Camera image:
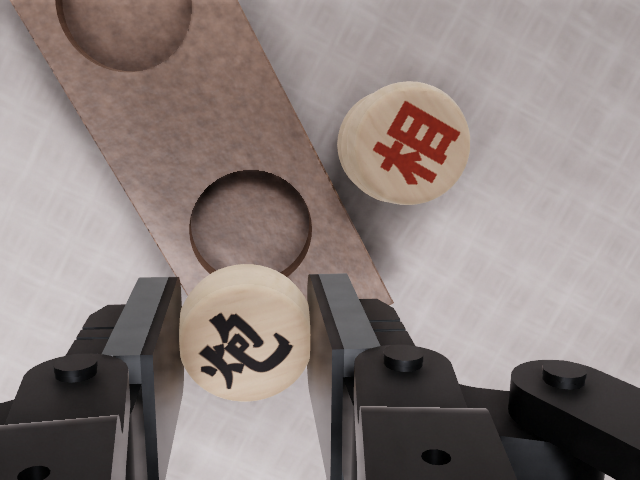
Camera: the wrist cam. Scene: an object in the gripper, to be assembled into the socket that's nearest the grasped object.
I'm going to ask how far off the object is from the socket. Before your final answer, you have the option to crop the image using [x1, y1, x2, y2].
[0, 40, 360, 400]
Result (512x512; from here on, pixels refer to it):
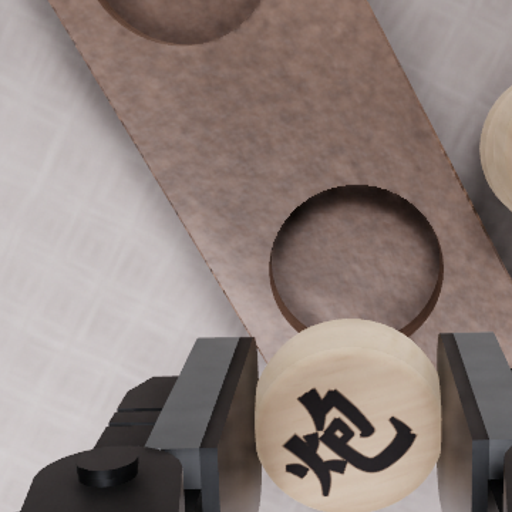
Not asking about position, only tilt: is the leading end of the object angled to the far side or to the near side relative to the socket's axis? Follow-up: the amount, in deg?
Near side, 8°
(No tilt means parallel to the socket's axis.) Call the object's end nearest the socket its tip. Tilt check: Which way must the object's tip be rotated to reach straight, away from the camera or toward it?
The tip must be rotated 8° away from the camera.
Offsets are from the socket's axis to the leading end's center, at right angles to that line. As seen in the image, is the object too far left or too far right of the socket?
Too far left
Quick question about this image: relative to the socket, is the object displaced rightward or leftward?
It's displaced leftward.
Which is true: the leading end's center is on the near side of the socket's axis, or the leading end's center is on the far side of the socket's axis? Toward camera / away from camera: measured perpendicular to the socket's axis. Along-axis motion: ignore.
Far side
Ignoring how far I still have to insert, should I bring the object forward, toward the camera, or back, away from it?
I should bring it forward.
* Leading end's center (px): [349, 396]
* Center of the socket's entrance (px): [357, 271]
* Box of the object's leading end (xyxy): [259, 314, 439, 473]
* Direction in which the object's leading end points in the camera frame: [-0.09, -0.38, 0.92]
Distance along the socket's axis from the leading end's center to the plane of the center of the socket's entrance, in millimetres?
Hard to tell from nearly end-on: about 25 to 43 mm. A look from the side would help.
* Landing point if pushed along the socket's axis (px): [347, 334]
